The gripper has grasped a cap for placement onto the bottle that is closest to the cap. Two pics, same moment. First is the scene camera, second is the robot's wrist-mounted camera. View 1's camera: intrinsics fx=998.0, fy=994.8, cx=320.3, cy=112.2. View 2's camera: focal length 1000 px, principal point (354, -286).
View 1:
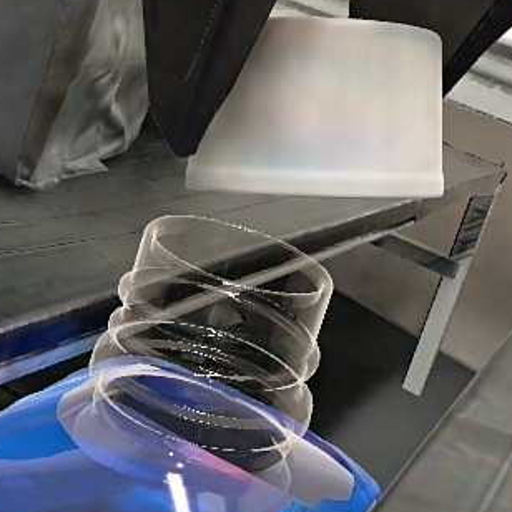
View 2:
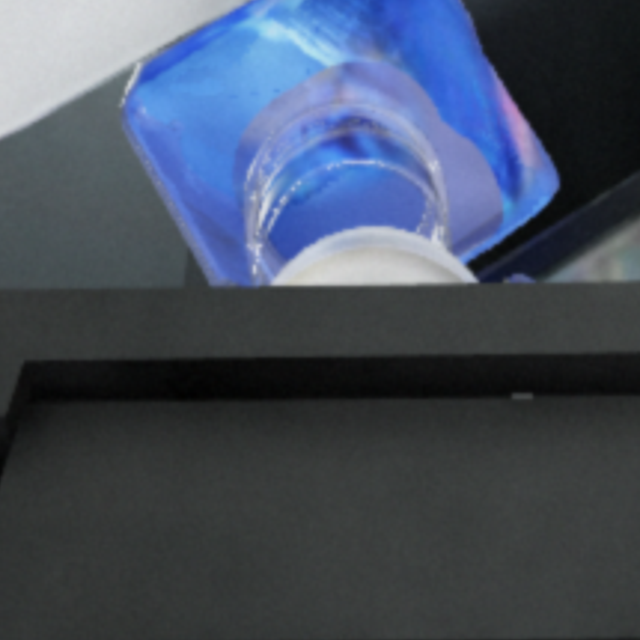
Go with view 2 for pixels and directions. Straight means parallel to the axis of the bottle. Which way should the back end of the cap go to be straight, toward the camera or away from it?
Away from the camera, by 19°.
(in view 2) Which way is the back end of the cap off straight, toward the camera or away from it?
Toward the camera, by 19°.
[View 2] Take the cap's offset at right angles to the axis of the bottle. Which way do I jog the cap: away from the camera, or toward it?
toward
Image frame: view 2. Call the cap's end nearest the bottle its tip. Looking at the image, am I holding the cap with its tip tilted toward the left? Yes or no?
No
